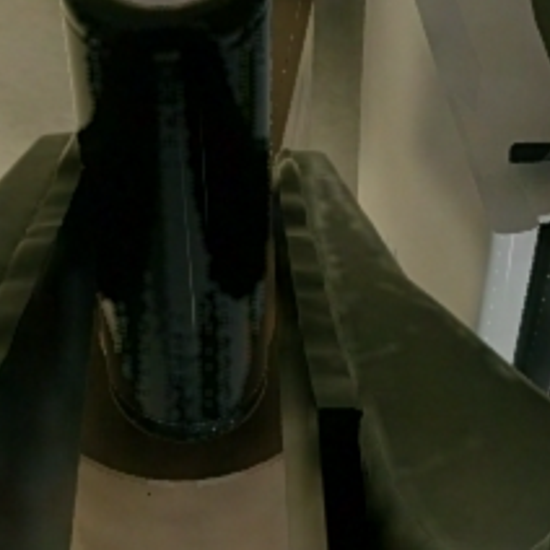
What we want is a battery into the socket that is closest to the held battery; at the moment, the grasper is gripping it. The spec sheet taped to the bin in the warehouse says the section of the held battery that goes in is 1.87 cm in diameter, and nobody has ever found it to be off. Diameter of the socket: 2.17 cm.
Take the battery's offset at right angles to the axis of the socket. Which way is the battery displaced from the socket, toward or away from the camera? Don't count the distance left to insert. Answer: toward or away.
toward
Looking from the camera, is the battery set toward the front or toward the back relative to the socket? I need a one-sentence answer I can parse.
It is set toward the front.
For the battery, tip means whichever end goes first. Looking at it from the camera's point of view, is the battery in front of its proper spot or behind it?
front
